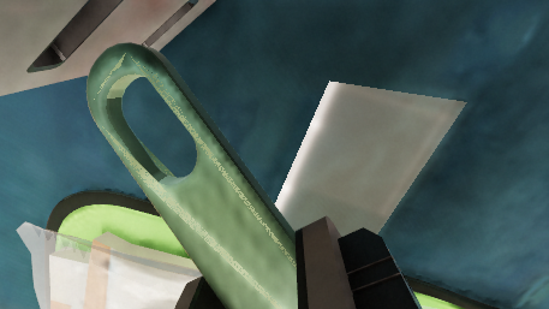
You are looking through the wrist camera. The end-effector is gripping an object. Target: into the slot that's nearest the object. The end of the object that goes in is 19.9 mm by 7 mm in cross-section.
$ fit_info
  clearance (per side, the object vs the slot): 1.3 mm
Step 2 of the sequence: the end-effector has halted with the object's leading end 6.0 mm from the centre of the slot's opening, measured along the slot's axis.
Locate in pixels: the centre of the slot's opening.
(81, 27)
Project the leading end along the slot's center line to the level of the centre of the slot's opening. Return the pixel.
(84, 24)
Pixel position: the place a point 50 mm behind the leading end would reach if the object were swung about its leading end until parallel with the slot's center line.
(250, 244)
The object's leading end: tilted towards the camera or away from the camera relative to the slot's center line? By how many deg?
away, 10 degrees
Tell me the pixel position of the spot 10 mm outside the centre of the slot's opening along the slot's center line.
(119, 77)
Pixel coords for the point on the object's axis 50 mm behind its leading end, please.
(249, 263)
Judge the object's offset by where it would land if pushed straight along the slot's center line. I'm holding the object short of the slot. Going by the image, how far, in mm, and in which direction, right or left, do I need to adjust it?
0.7 mm, left
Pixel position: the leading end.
(107, 55)
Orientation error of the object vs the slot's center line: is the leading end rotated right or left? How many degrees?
right, 3 degrees
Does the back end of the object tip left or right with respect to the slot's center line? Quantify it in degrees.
left, 3 degrees
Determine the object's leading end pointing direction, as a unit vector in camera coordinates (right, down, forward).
[-0.55, -0.81, -0.20]
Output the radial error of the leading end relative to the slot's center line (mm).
0.8 mm
